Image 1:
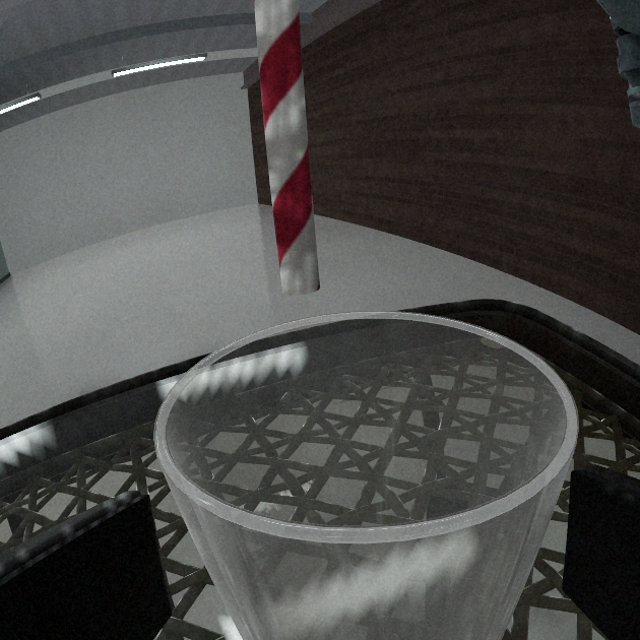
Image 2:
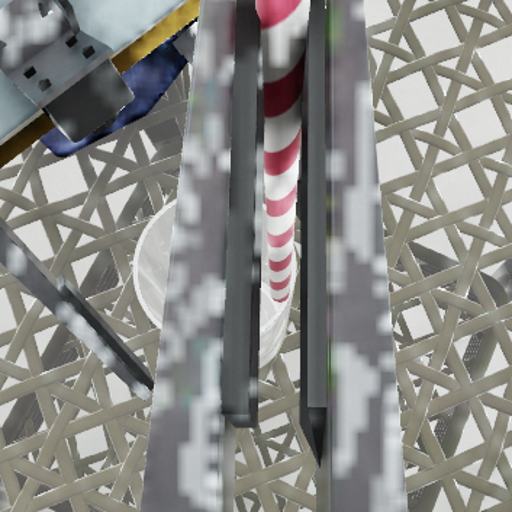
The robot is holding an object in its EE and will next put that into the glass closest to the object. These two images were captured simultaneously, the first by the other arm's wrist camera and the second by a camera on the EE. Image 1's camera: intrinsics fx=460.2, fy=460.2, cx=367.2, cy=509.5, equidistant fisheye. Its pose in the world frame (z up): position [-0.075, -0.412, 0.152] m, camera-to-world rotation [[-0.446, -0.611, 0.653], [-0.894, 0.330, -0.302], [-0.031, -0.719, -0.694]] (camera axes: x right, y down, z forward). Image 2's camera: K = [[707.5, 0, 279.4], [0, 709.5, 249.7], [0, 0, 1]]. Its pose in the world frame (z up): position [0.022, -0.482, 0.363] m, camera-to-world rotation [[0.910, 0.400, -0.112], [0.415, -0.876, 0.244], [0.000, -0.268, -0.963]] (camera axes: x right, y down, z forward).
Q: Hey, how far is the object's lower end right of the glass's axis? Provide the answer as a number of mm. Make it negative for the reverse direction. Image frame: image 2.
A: 23.0

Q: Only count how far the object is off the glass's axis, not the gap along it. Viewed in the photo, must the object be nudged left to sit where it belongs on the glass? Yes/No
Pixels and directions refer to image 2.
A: Yes

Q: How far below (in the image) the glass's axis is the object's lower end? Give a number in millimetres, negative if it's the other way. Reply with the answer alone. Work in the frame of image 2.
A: 11.2

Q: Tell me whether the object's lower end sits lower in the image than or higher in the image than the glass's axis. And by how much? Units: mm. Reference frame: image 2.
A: Lower, 11.2 mm

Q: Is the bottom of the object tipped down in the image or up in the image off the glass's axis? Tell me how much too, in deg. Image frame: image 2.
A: Down, 1°

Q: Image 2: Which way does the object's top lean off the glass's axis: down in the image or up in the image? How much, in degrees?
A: Up, 1°
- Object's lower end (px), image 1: x=301, y=289
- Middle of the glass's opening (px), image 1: x=364, y=379
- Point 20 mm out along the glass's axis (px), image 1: x=358, y=232
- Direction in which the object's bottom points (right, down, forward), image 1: [0.04, 0.71, 0.70]
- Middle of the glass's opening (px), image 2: x=214, y=265
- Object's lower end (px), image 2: x=280, y=293
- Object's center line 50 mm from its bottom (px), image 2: x=280, y=252
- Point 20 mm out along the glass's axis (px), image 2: x=209, y=250
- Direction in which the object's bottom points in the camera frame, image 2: [0.00, 0.28, 0.96]
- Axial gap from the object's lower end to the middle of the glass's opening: 6.5 mm
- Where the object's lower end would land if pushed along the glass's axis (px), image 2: x=280, y=296
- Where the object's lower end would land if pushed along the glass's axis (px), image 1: x=304, y=323

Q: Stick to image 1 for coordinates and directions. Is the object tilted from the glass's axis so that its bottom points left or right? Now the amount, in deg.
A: 0°

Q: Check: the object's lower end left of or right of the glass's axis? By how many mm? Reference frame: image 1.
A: Left, 8.5 mm

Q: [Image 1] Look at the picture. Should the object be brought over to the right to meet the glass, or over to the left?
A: right
